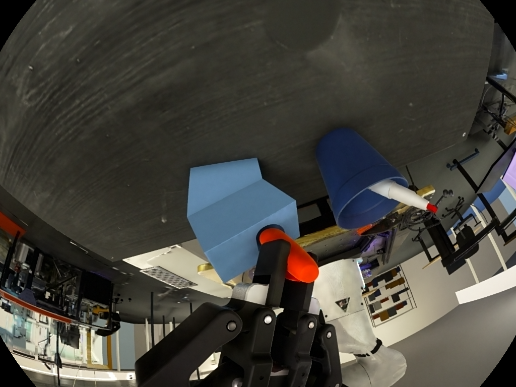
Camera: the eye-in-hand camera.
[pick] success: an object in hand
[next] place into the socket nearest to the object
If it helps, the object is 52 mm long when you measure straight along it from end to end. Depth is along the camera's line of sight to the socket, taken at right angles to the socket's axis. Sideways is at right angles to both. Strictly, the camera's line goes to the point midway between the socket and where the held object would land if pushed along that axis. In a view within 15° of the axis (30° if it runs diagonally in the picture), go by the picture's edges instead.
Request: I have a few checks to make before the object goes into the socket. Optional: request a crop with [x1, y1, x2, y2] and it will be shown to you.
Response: [230, 180, 360, 310]
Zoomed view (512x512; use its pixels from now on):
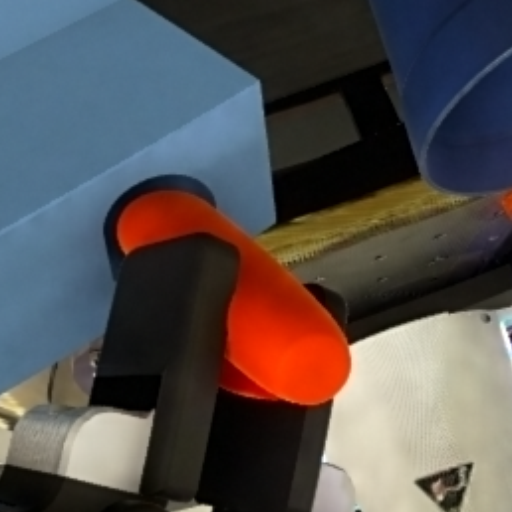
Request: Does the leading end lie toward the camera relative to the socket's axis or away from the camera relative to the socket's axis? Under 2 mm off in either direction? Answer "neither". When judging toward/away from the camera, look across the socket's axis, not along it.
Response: neither
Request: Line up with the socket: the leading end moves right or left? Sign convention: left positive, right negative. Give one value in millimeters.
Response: -0.2
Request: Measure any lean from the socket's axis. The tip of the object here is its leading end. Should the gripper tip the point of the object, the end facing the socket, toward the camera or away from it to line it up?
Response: Toward the camera
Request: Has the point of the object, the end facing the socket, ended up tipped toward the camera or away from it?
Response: Away from it
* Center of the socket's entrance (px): (159, 225)
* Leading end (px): (169, 237)
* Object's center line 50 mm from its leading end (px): (312, 372)
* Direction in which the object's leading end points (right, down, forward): [-0.32, -0.17, 0.93]
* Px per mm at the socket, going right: 5.3
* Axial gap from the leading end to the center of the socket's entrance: 3.9 mm
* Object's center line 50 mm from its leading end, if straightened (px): (353, 413)
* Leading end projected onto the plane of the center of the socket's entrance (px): (158, 225)
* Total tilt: 19.0 deg
